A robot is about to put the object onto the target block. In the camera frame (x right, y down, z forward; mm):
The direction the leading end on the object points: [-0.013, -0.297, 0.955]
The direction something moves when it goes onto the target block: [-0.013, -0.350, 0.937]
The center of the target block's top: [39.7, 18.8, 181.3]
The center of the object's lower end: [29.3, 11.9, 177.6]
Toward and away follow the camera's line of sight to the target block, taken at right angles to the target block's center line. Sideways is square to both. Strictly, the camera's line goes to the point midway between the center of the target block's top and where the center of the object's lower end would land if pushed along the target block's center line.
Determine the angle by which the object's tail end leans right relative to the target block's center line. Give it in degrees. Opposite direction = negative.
1
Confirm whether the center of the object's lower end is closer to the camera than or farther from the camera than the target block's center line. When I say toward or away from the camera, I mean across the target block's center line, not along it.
Closer
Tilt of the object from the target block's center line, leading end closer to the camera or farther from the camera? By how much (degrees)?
3 degrees farther
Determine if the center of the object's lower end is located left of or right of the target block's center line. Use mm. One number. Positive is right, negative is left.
-6.1
